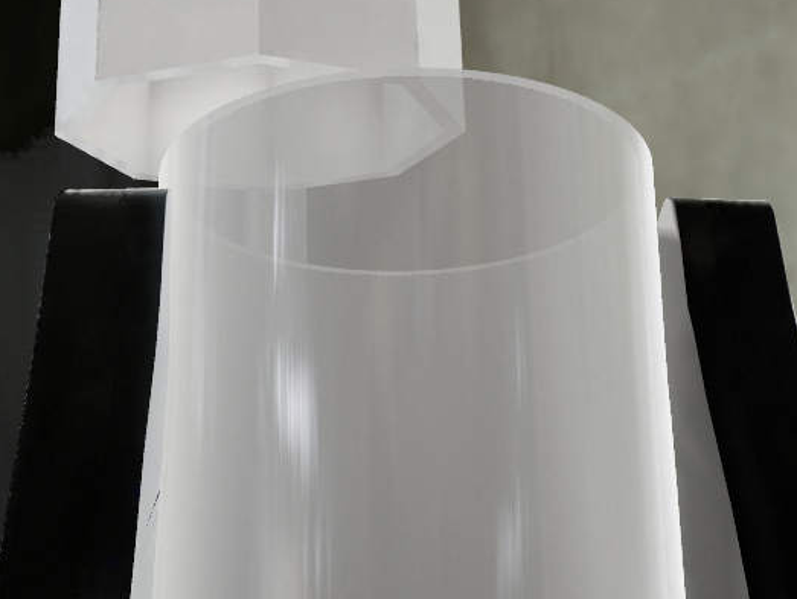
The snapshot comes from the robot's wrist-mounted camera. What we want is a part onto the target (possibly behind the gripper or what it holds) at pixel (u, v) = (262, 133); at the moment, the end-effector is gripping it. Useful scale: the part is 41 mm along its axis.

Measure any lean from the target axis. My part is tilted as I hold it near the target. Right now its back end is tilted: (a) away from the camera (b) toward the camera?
b

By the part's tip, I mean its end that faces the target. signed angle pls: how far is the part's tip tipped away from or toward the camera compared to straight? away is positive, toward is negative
+7.4°

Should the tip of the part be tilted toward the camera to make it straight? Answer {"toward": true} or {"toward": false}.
{"toward": true}

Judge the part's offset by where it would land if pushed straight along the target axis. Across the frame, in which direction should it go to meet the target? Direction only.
left
